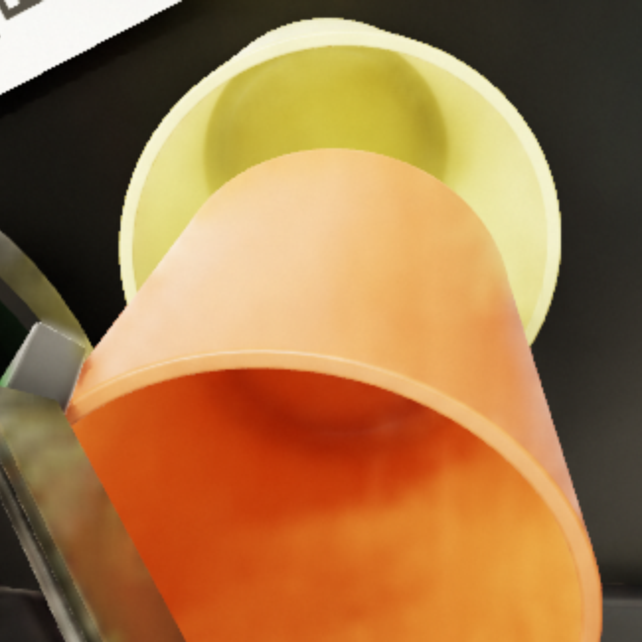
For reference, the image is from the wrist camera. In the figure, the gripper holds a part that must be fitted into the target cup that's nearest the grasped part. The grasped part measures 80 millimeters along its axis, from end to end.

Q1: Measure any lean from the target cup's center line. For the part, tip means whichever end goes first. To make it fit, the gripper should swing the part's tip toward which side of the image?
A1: Left

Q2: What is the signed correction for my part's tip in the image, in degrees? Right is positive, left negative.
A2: -9°

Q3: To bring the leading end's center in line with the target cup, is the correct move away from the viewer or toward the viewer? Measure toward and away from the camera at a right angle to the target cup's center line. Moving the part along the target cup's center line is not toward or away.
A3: toward

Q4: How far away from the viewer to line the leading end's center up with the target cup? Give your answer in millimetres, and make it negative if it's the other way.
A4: -4.4

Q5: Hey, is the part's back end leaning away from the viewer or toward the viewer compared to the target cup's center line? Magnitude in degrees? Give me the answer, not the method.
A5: away, 8°

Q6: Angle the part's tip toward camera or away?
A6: away
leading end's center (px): [338, 303]
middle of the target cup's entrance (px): [339, 258]
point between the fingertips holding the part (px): [285, 518]
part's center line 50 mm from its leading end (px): [307, 475]
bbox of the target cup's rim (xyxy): [133, 46, 546, 444]
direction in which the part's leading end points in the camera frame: [0.14, -0.59, 0.80]
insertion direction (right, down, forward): [0.02, -0.45, 0.89]
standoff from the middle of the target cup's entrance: 10.8 mm
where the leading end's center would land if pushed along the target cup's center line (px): [335, 283]
